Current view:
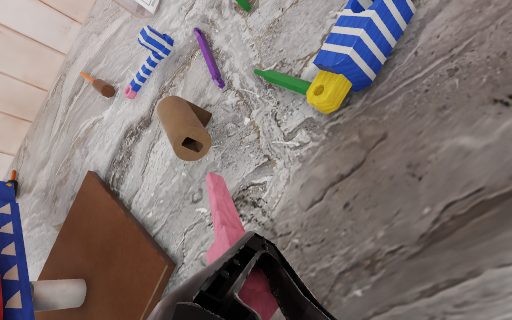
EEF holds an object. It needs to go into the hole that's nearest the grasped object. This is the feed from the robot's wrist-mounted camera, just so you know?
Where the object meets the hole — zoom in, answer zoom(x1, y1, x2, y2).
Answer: zoom(150, 120, 270, 240)
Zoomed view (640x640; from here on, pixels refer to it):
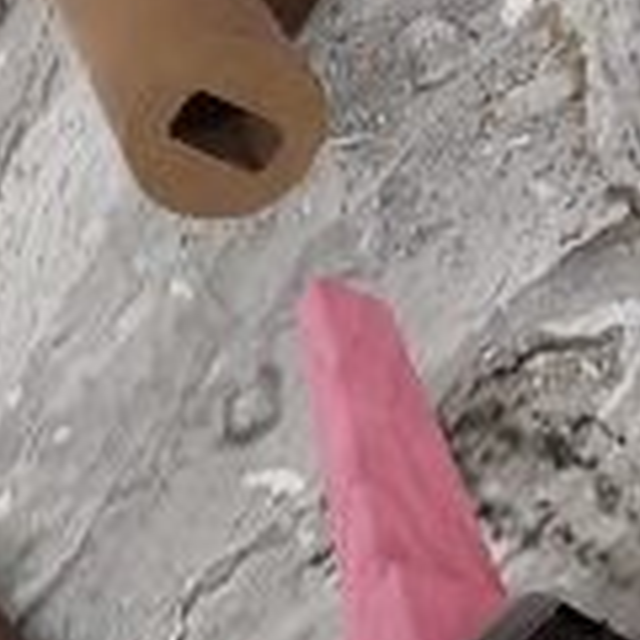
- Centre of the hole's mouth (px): (228, 132)
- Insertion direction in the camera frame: [-0.43, -0.50, 0.75]
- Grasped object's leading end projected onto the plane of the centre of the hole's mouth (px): (260, 170)
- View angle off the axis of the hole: 32°
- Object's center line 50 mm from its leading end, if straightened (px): (524, 613)
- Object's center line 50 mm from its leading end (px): (425, 589)

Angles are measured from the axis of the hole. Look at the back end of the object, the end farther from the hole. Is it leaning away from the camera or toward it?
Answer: Toward it
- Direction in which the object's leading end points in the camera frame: [-0.26, -0.43, 0.86]

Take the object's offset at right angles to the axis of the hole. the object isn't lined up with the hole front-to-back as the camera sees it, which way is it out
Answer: back, away from the camera
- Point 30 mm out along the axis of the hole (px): (302, 259)
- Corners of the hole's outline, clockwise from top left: (194, 86), (291, 131), (260, 177), (163, 134)
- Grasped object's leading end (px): (342, 307)

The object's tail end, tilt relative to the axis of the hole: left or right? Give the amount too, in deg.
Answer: Left, 7°

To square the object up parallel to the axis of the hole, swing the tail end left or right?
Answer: Right

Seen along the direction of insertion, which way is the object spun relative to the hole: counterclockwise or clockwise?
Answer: It's spun counterclockwise.

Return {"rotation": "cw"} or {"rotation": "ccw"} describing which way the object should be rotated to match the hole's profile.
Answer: {"rotation": "cw"}
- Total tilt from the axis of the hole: 12°
